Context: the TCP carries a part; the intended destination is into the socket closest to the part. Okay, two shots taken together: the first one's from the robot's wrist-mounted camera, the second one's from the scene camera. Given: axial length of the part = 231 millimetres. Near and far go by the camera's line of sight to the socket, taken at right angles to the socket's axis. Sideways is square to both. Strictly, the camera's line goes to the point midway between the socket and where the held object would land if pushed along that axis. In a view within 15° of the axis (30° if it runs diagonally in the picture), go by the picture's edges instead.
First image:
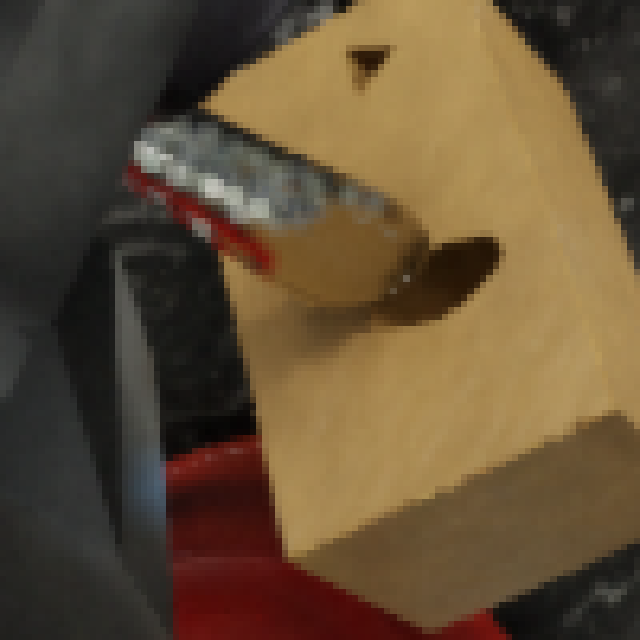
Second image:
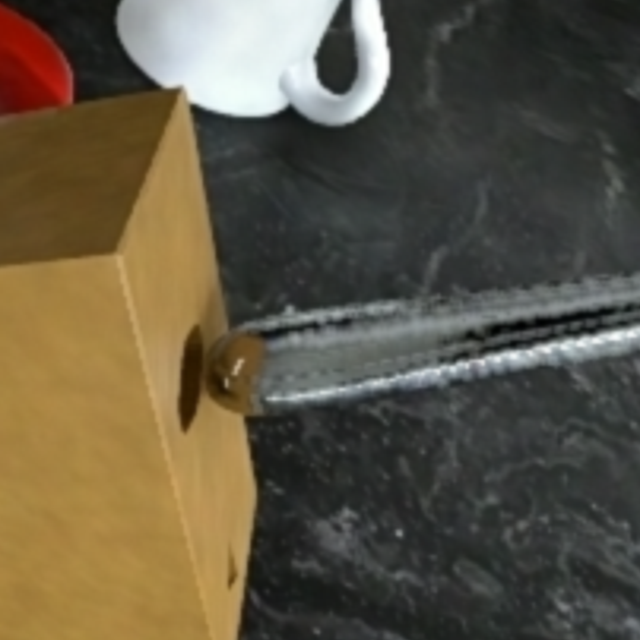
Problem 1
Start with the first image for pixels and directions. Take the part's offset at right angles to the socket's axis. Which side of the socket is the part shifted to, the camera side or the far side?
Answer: The far side, 5.9 mm.
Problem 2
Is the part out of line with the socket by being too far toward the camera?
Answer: No
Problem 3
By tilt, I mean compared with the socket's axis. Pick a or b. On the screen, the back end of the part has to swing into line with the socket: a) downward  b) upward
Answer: b
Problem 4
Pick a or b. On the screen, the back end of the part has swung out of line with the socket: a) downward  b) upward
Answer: a
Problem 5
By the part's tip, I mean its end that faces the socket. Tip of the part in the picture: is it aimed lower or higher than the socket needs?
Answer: higher
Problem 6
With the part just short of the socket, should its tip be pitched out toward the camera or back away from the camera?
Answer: Back away from the camera
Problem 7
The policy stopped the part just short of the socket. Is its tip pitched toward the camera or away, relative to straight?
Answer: Its tip is pitched toward the camera.
